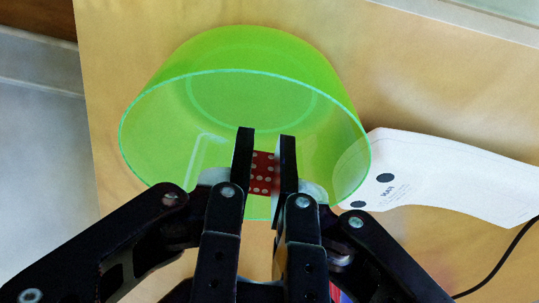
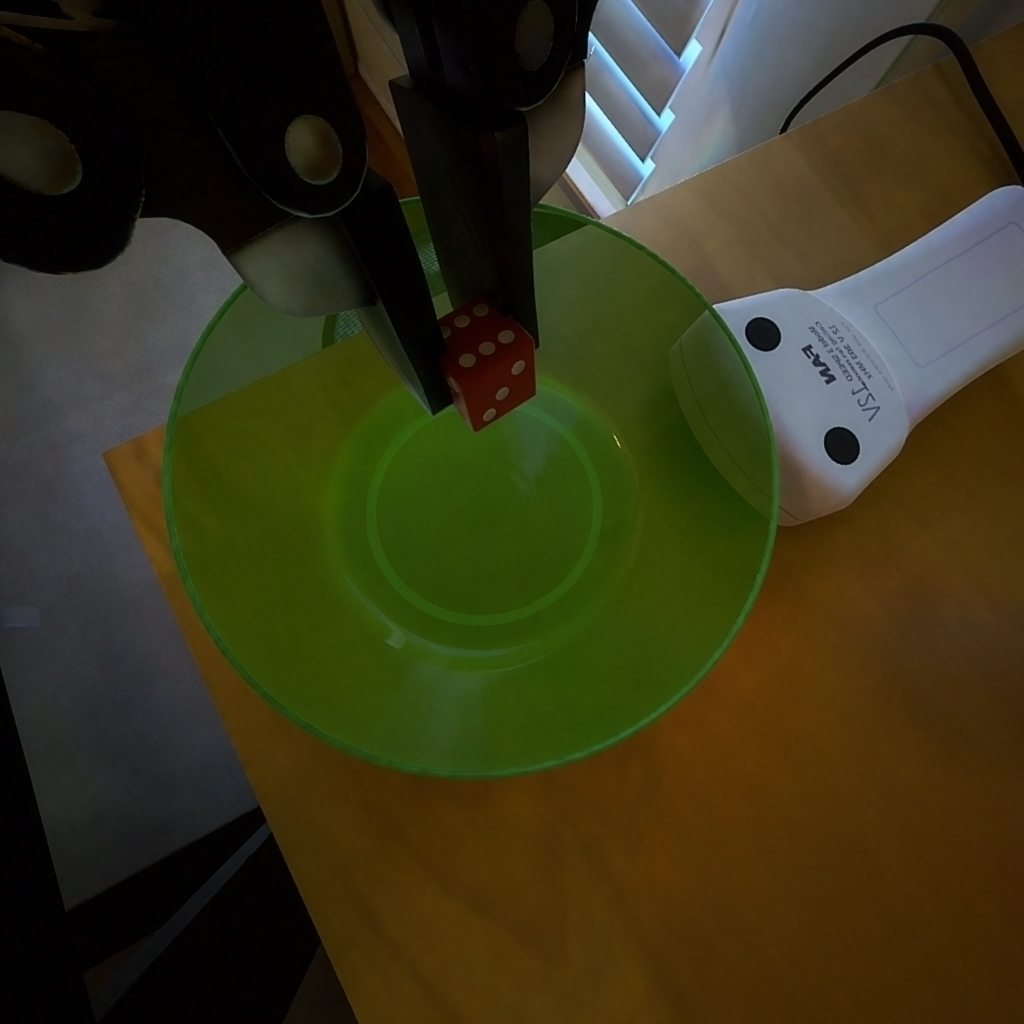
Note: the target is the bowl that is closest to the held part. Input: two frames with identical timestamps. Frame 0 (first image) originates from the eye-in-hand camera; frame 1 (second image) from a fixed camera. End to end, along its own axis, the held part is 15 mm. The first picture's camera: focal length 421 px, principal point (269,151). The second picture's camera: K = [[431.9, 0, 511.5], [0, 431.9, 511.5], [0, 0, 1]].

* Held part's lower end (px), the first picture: (259,161)
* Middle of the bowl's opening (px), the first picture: (245,162)
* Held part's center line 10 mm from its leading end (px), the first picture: (258,177)
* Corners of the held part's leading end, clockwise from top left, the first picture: (246,147), (277,152), (271,175), (241,170)
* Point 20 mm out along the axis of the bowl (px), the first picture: (240,199)
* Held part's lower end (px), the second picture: (486,390)
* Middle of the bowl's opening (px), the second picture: (483,443)
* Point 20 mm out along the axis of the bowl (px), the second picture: (482,396)
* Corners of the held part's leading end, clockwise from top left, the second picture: (435,386), (496,349), (538,395), (475,435)
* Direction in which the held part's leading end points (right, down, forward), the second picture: [0.08, 0.38, 0.92]
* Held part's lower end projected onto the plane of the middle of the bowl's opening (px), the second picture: (486,398)
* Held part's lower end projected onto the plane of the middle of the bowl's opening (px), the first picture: (259,156)
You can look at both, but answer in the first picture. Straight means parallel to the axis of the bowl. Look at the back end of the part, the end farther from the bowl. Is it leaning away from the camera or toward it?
Toward it
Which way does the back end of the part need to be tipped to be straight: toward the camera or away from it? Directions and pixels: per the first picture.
The back end needs to be tipped away from the camera.
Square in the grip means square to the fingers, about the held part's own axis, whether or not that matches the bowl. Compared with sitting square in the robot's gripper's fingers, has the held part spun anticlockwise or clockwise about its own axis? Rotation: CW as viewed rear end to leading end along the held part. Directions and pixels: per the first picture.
Clockwise
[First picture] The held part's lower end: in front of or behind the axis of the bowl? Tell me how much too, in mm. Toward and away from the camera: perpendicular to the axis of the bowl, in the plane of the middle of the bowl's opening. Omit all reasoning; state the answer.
6.9 mm in front
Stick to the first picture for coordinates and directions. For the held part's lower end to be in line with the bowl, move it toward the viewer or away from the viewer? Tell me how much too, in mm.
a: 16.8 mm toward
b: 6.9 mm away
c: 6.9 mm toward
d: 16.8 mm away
b
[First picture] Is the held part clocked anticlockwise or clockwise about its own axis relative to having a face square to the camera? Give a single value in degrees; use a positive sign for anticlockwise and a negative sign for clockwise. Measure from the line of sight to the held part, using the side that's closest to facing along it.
-8
